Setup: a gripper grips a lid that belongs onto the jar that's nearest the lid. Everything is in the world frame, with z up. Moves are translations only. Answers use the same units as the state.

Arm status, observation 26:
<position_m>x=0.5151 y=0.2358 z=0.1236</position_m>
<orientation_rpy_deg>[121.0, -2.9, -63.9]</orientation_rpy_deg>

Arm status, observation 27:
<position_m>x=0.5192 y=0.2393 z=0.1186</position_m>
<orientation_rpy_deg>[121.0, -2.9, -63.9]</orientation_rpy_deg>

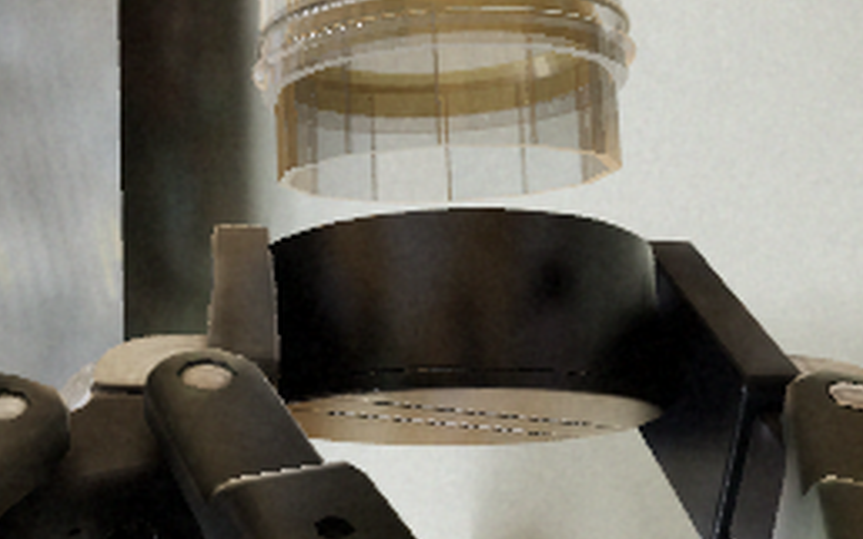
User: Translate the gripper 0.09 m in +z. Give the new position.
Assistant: x=0.5192 y=0.2393 z=0.2086
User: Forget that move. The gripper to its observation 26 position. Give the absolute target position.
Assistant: x=0.5151 y=0.2358 z=0.1236
